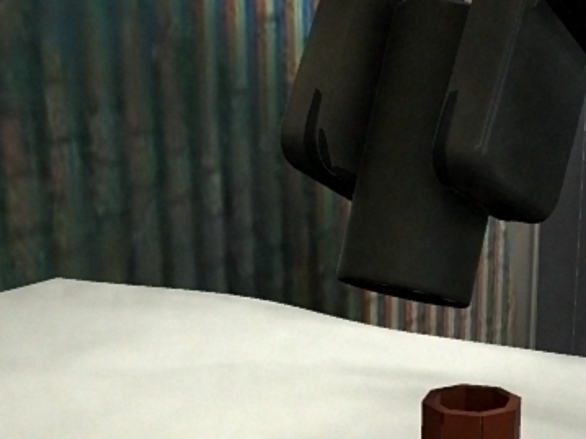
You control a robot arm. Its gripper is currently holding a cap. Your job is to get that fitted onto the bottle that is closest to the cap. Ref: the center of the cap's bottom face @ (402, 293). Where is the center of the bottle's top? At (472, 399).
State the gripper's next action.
Swing the cap's rear end 11° left and 19° closer to the camera, pivoting on its leading end. Move the cap 9 mm right. Then guide it straight on.
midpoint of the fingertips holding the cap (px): (418, 188)
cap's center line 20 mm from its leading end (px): (436, 136)
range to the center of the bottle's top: 14.6 cm
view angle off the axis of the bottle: 71°
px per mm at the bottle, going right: 7.9
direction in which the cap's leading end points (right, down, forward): [-0.21, 0.98, -0.04]
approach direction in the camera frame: [-0.03, 0.96, 0.28]
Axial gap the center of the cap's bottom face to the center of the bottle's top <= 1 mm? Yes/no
no
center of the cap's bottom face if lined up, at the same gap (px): (474, 296)
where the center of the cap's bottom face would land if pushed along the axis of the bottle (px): (401, 396)
